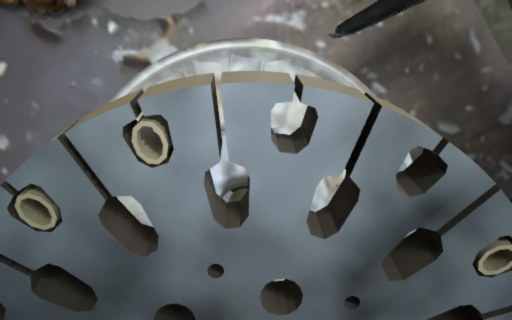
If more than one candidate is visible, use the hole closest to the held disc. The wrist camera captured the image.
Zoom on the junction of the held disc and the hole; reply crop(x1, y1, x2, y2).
crop(170, 100, 330, 260)
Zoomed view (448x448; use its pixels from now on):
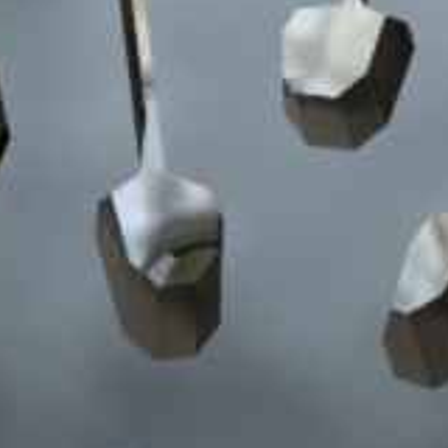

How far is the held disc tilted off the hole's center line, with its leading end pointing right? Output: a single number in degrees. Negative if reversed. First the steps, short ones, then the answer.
Leading end at (210, 292)
30 mm back along its center line: (213, 400)
If it were straight, that would be at (211, 354)
The difference has a component of 1.9 px right
At about 8.82 px/mm, that's 1.9 / 8.82 = 0.2 mm
Its back end leans asin(0.2 / 30) = 0° that way
Answer: 0

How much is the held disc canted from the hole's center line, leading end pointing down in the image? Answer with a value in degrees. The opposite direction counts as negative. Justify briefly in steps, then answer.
Leading end at (210, 292)
30 mm back along its center line: (213, 400)
If it were straight, that would be at (211, 354)
The difference has a component of 47.1 px down in the image
At about 8.53 px/mm, that's 47.1 / 8.53 = 5.5 mm
Its back end leans asin(5.5 / 30) = 11° that way, so its leading end points up in the image
Answer: -11

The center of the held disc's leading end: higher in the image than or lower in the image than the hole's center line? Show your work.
Leading end at (210, 292), hole at (212, 324)
Gap along the axis ≈ 2.6 mm
Pushed straight in, it lands at (210, 287)
Its miss has a component of 36.7 px up in the image
Scale that way ≈ 7.16 px/mm
Offset = 36.7 / 7.16 = 5.1 mm
Answer: Higher
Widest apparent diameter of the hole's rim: 185 px
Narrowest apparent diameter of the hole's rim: 179 px
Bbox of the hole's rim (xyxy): [119, 233, 304, 413]
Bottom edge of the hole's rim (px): (212, 413)
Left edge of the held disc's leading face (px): (161, 292)
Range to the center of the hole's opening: 19.4 cm
